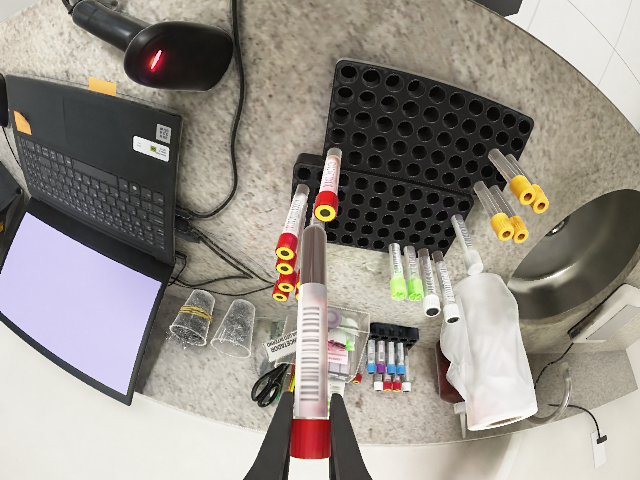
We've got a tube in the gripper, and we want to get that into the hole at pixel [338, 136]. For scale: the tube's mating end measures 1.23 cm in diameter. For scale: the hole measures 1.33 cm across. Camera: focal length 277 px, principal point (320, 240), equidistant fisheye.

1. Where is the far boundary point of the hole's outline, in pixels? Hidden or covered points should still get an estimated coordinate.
(336, 143)
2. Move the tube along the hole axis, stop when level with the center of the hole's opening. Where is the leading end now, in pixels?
(331, 140)
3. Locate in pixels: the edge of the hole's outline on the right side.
(345, 137)
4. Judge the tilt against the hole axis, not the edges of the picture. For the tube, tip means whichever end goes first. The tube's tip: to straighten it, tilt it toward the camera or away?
Away, by 10°.
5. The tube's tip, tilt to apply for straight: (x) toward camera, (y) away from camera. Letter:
y
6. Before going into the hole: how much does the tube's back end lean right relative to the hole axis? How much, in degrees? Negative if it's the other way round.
+7
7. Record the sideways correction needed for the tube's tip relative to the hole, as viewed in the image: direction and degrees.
Right, 7°
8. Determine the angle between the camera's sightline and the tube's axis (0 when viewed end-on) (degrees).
51°
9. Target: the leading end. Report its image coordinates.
(314, 227)
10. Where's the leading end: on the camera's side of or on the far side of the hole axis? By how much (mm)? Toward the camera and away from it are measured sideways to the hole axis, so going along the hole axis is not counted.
Far side, 5.1 mm
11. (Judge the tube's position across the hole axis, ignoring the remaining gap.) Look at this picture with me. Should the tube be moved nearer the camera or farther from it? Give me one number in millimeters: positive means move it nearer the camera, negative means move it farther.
+5.1 mm
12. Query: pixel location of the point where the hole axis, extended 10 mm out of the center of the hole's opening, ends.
(337, 140)
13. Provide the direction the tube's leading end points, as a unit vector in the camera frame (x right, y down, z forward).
[0.01, -0.81, 0.59]
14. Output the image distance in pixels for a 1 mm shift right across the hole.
1.2
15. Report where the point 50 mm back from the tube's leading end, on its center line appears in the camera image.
(312, 320)
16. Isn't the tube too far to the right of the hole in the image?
No
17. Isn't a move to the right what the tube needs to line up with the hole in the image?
Yes
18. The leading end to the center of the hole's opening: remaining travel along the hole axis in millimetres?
114.3 mm
